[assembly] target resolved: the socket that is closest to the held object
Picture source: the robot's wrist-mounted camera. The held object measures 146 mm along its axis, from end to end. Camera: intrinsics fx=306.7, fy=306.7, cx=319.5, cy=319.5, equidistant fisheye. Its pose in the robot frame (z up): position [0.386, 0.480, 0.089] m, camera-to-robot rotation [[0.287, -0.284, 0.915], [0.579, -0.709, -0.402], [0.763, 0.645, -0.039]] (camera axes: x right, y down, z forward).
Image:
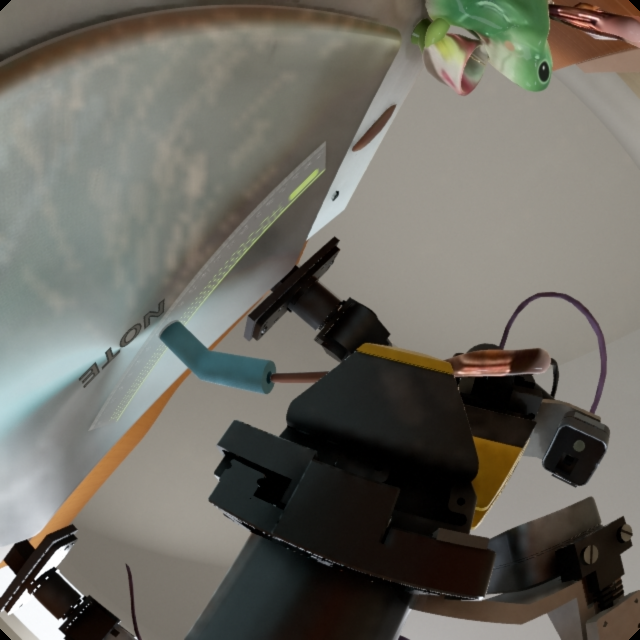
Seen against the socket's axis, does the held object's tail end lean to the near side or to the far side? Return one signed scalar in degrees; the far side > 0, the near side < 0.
11.2

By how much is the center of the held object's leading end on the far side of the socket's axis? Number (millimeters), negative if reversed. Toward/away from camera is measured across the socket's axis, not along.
-1.9

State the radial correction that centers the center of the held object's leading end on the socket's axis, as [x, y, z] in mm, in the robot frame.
[1.7, -0.7, 0.5]

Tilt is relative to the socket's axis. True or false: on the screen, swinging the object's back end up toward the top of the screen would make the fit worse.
True

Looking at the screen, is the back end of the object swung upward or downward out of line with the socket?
upward
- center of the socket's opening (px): [269, 377]
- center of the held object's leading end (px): [270, 377]
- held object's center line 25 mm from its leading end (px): [323, 378]
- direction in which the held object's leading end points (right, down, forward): [-1.00, 0.02, 0.05]
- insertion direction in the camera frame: [-0.96, -0.09, 0.27]
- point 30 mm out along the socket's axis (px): [329, 387]
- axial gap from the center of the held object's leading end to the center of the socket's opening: 1.3 mm
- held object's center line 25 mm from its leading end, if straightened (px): [320, 386]
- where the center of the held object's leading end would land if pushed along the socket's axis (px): [267, 377]
